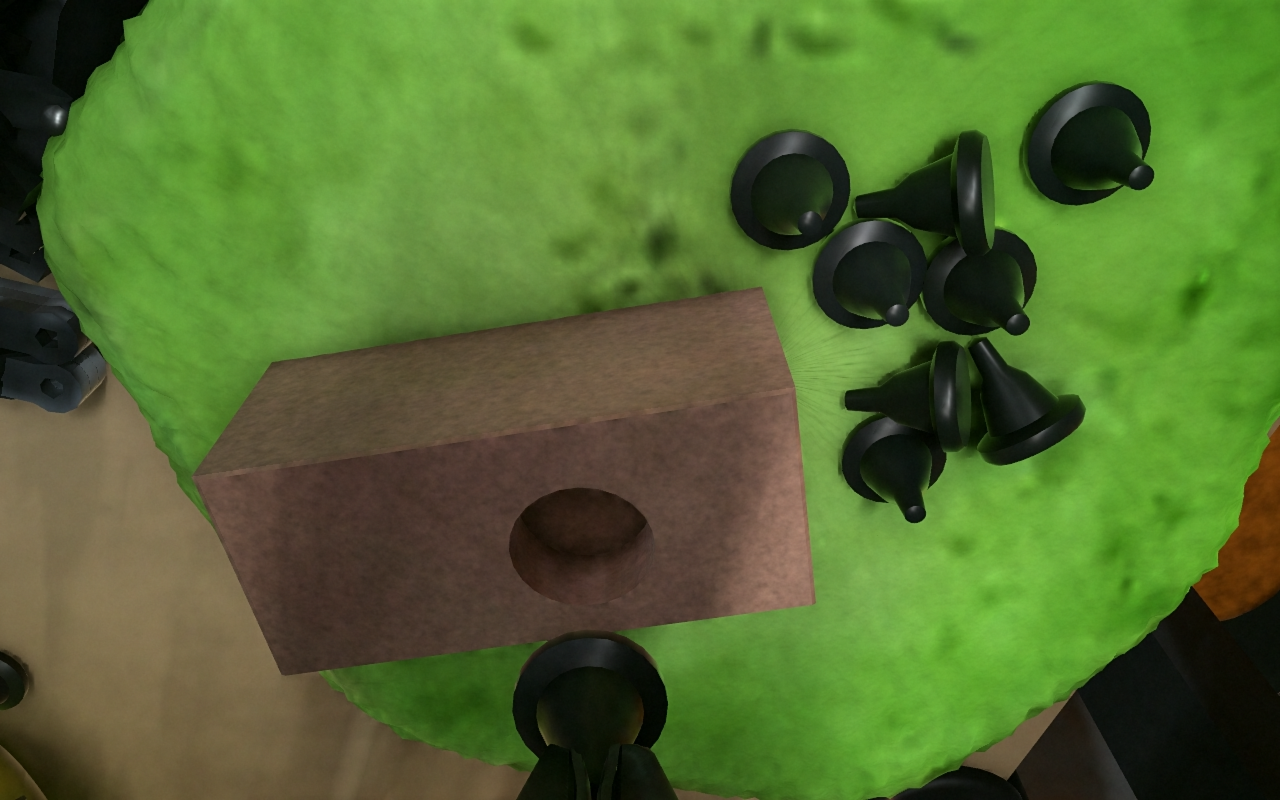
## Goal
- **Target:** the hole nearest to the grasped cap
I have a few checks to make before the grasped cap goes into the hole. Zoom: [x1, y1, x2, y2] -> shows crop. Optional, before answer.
[360, 290, 870, 800]
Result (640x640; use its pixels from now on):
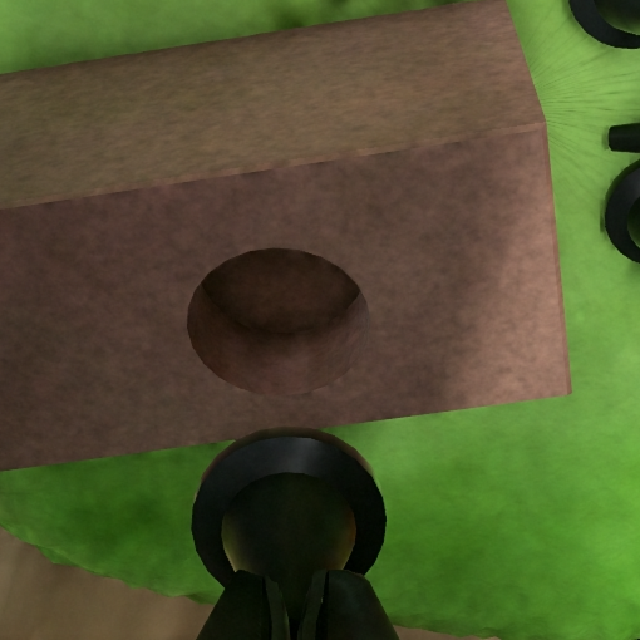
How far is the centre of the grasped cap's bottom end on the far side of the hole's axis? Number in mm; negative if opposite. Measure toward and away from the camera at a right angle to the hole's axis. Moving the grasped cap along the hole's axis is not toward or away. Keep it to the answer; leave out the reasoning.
+1.7
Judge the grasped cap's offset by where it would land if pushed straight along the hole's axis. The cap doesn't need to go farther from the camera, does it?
No, it doesn't.
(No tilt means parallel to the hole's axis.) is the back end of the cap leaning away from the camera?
no
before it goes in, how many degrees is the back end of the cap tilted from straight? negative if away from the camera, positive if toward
+13.2°
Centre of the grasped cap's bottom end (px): [289, 505]
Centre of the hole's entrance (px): [278, 324]
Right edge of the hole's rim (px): [370, 328]
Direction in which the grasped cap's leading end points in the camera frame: [-0.03, -0.27, 0.96]
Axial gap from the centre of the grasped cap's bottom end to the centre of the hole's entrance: 22.2 mm
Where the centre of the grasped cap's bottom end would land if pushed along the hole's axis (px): [295, 338]
